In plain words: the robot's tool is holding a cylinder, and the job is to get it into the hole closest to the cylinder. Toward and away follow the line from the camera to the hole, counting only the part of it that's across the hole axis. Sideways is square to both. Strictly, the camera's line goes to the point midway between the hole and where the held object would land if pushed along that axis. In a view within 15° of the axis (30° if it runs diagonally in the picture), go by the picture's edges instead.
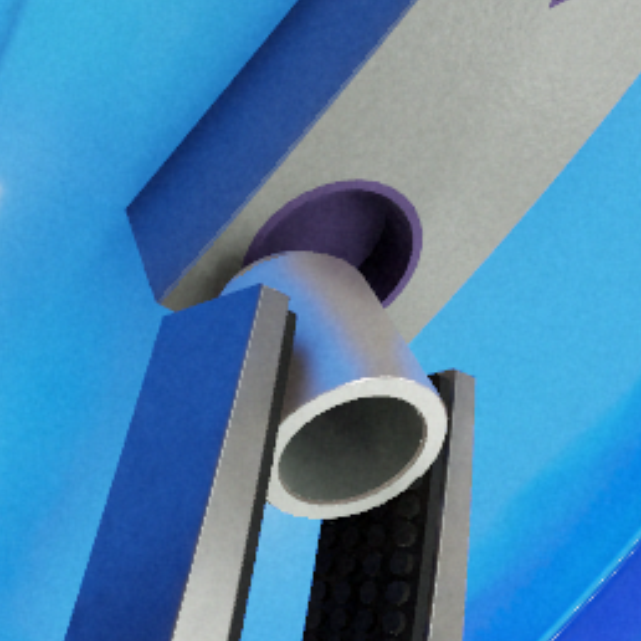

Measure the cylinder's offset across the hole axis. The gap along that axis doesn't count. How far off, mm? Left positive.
9.9 mm
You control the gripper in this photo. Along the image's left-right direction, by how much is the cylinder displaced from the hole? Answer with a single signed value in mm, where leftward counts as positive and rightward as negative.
+9.9 mm
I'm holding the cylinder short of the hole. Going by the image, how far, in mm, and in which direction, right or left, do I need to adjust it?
9.9 mm, right
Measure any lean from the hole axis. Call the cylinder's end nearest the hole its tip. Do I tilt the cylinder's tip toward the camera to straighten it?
Yes.
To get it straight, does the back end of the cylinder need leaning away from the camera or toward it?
Away from the camera
